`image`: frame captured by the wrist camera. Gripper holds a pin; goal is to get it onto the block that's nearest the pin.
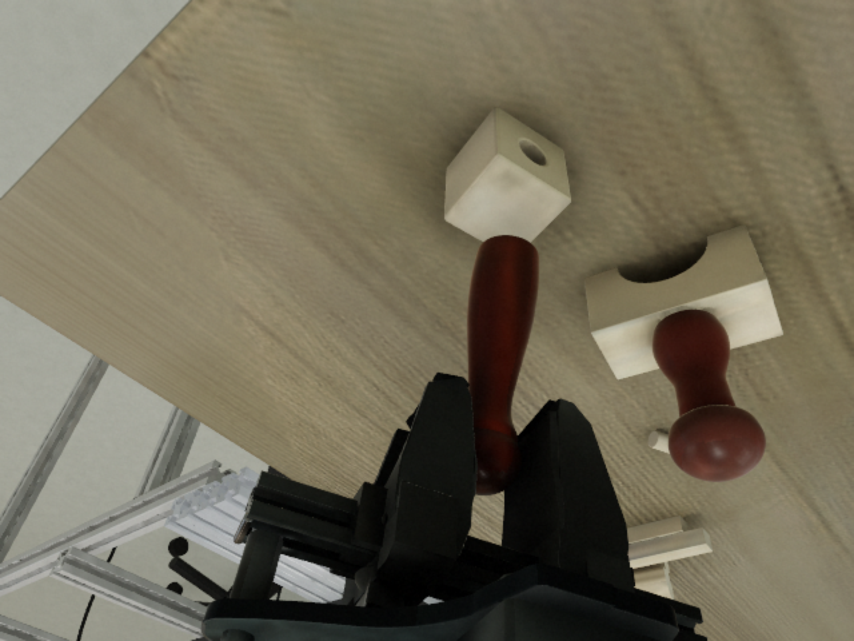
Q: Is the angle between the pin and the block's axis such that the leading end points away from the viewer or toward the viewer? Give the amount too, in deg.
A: toward, 11 degrees
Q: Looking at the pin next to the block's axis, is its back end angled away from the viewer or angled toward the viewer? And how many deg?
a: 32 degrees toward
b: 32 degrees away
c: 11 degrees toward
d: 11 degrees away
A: d
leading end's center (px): [508, 254]
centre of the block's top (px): [506, 212]
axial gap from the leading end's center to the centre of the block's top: 20.4 mm
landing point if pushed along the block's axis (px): [507, 212]
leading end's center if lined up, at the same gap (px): [506, 254]
